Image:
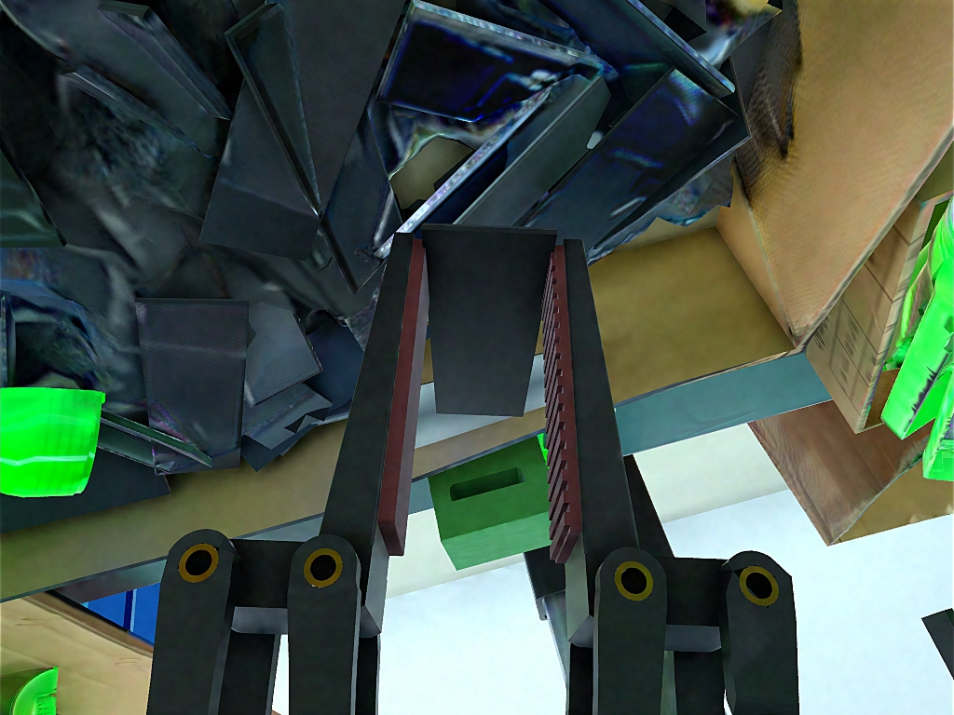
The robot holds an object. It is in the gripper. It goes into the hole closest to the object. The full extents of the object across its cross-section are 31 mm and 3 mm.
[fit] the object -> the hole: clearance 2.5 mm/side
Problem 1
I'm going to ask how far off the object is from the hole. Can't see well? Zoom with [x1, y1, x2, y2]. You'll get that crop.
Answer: [170, 130, 620, 580]
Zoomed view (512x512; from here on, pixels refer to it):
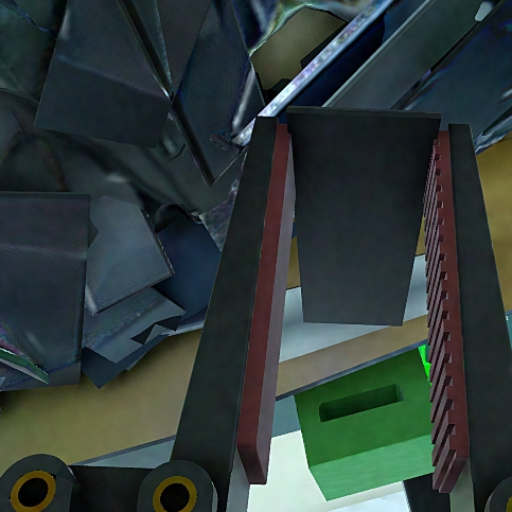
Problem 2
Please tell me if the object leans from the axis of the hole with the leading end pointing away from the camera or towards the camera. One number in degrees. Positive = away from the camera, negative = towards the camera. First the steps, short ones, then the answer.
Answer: If it were straight, the object would be seen about 28° from end-on
It's seen about 27° from end-on
Its rear end leans 28 - 27 = 1° towards the camera, so its leading end points away from the camera
So: +1
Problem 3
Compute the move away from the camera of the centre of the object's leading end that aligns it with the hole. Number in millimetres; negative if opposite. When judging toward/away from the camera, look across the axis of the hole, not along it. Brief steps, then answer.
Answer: Leading end at (352, 320), hole at (360, 402)
Gap along the axis ≈ 80.1 mm
Pushed straight in, it lands at (372, 409)
Its miss has a component of 9.9 px towards the camera
Scale that way ≈ 2.3 px/mm
Offset = 9.9 / 2.3 = 4.3 mm
So: +4.3
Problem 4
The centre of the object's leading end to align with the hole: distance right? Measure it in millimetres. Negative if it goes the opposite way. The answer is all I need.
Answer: -4.0
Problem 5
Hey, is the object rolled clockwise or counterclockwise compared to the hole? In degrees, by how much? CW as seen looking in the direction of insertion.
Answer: Clockwise, 15°
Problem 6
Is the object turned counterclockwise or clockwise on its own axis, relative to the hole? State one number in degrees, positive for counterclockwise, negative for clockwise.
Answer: -15
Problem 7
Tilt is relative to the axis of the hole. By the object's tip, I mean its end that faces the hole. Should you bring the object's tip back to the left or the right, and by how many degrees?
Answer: The right, 7°
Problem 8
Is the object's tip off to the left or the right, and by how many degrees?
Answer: The left, 7°
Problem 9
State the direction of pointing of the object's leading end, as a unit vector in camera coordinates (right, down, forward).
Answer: [-0.02, 0.53, 0.85]
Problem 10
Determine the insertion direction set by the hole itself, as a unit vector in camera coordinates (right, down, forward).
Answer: [0.11, 0.54, 0.84]
